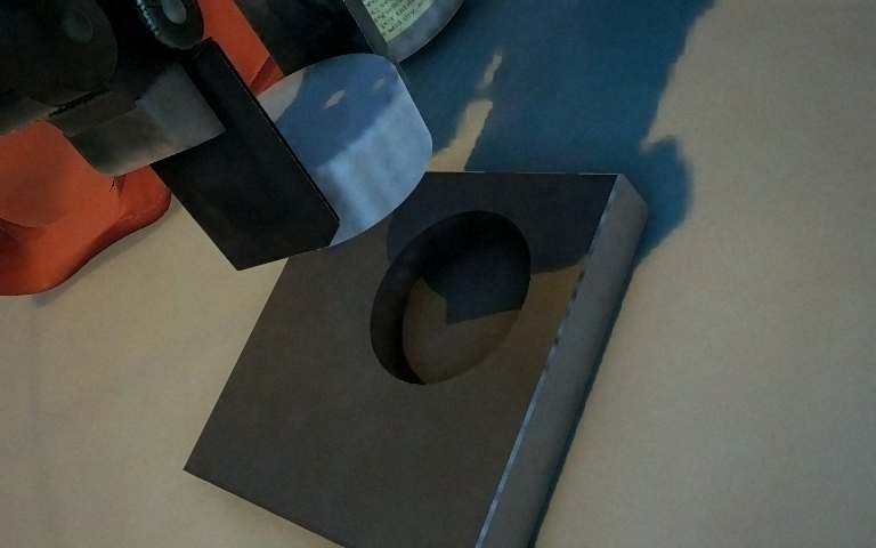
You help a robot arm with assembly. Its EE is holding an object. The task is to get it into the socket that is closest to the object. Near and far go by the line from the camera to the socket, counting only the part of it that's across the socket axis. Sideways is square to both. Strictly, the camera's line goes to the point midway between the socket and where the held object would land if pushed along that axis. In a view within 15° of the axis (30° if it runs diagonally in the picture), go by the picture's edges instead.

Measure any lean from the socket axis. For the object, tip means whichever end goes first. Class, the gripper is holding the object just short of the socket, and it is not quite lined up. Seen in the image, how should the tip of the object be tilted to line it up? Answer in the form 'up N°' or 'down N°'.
up 15.1°
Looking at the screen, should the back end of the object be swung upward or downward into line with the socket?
downward
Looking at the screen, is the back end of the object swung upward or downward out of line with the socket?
upward
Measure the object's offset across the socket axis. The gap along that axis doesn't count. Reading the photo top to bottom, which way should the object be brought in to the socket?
Toward the bottom
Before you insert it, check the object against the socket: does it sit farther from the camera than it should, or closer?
Farther
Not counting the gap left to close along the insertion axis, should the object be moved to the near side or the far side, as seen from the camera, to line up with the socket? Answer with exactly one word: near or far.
near
